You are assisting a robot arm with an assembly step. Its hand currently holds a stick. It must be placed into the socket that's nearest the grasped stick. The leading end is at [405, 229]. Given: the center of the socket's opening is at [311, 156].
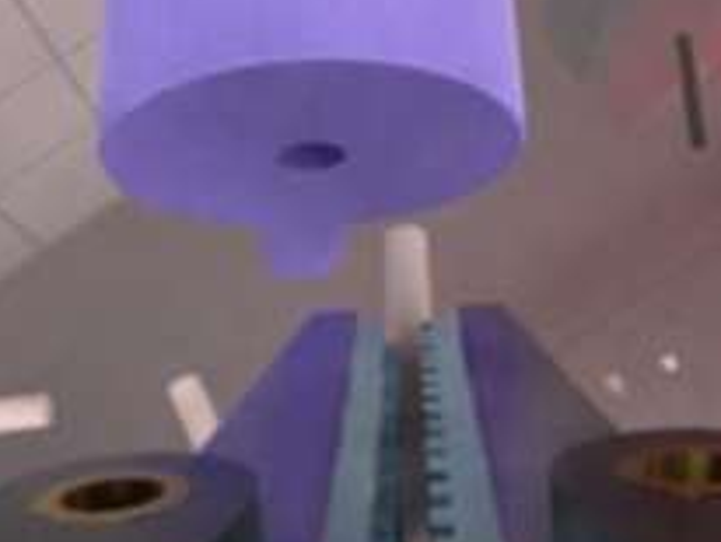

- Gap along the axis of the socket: 7.3 mm
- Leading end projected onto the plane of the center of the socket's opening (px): [401, 163]
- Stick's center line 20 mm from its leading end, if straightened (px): [417, 425]

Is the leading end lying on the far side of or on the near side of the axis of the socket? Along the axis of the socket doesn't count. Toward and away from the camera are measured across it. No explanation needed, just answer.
Far side

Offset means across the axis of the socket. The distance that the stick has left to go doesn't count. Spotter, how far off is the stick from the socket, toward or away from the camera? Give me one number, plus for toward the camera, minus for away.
-2.8 mm
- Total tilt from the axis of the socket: 1°
